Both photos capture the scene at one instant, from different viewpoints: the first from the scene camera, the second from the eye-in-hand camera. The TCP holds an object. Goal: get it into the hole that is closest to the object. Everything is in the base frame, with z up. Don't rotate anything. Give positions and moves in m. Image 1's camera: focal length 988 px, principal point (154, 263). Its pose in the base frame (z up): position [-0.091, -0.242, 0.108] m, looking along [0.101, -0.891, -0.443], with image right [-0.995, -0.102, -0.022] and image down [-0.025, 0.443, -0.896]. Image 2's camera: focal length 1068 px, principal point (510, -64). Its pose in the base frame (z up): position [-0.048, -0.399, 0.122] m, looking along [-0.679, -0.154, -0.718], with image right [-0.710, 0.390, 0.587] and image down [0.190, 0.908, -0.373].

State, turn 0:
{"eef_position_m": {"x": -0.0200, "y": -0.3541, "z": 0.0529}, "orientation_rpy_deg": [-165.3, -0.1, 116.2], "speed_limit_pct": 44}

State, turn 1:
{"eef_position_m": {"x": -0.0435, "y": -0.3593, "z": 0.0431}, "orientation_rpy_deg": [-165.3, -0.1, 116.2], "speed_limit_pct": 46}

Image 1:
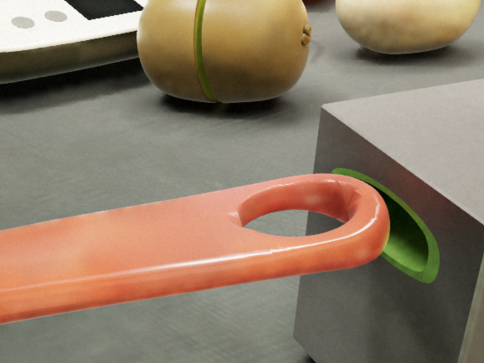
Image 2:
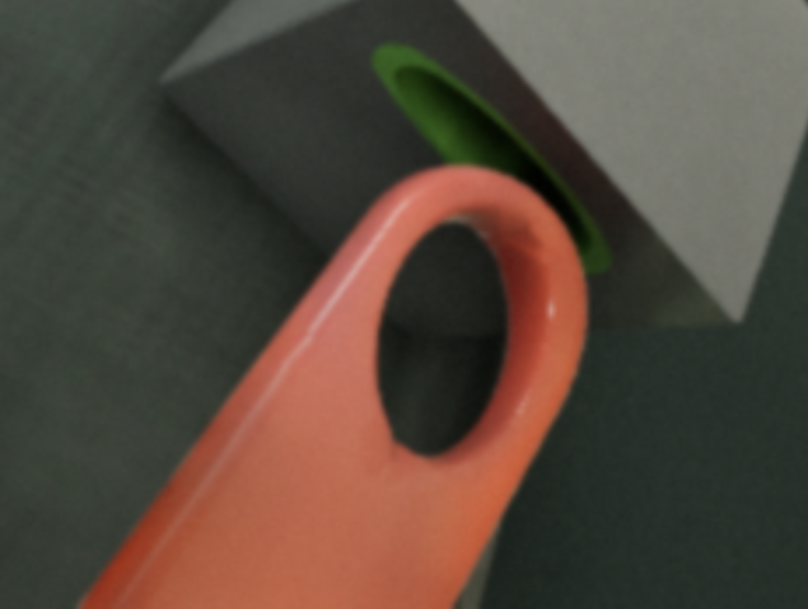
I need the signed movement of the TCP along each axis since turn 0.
{"x": -0.0235, "y": -0.0052, "z": -0.0098}
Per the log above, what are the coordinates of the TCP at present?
{"x": -0.0435, "y": -0.3593, "z": 0.0431}
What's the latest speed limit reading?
46%
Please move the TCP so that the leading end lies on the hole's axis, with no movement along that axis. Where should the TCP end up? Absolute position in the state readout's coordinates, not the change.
{"x": -0.0419, "y": -0.3622, "z": 0.0391}
